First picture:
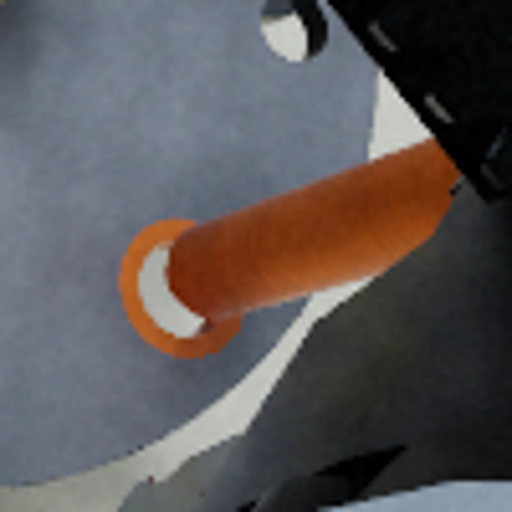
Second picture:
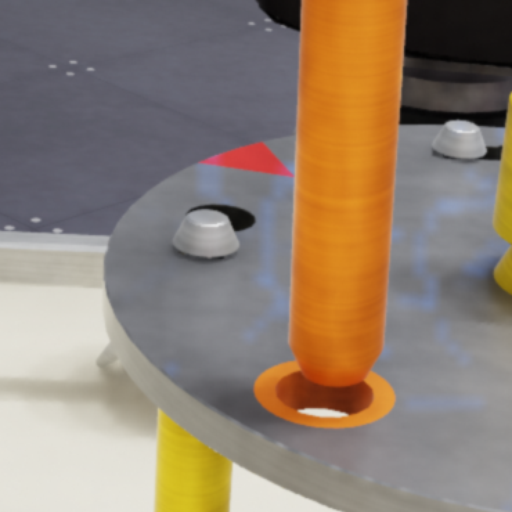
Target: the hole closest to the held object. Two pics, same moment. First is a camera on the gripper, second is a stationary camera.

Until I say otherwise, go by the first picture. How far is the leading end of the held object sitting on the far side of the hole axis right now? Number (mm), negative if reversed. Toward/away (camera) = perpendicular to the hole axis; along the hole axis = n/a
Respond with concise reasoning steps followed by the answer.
The first picture: leading end at (195, 276), hole at (184, 288)
The second picture: leading end at (334, 370), hole at (325, 392)
Let g be the gap along the axis, d the offset away from the first picture's camera, and s the offset downward in the first picture
s ≈ -0.9 mm
In the first picture it looks 1.9 mm out along the axis: 0.48 g + 0.88 d = 1.9
In the second picture it looks 2.9 mm out along the axis: 0.88 g - 0.41 d - 0.26 s = 2.9
Solving: g = 3.2 mm, d = 0.4 mm
So: 0.4
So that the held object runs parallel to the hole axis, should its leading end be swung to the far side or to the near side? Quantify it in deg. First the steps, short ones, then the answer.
If it were straight, the held object would be seen about 29° from end-on
It's seen about 28° from end-on
Its tail end leans 29 - 28 = 1° to the near side, so its leading end points to the far side
So: 1° to the near side
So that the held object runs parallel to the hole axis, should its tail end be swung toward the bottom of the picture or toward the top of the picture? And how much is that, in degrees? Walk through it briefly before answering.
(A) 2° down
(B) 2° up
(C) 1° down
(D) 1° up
Leading end at (195, 276)
50 mm back along its center line: (412, 206)
If it were straight, that would be at (413, 189)
The difference has a component of 15.1 px toward the bottom of the picture
At about 9.68 px/mm, that's 15.1 / 9.68 = 1.6 mm
Its tail end leans asin(1.6 / 50) = 2° that way, so its leading end points toward the top of the picture
So: B
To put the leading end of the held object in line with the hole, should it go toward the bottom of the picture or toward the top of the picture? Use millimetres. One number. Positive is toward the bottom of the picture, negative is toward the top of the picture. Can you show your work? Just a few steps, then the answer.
Leading end at (195, 276), hole at (184, 288)
Gap along the axis ≈ 3.2 mm
Pushed straight in, it lands at (184, 280)
Its miss has a component of 6.9 px toward the top of the picture
Scale that way ≈ 7.9 px/mm
Offset = 6.9 / 7.9 = 0.9 mm
So: 0.9
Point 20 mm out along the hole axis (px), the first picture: (259, 259)
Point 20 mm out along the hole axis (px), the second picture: (338, 250)
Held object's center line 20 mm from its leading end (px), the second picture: (342, 225)
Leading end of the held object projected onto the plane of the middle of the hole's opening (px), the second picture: (332, 392)
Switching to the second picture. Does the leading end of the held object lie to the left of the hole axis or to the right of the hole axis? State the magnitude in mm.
1.0 mm right
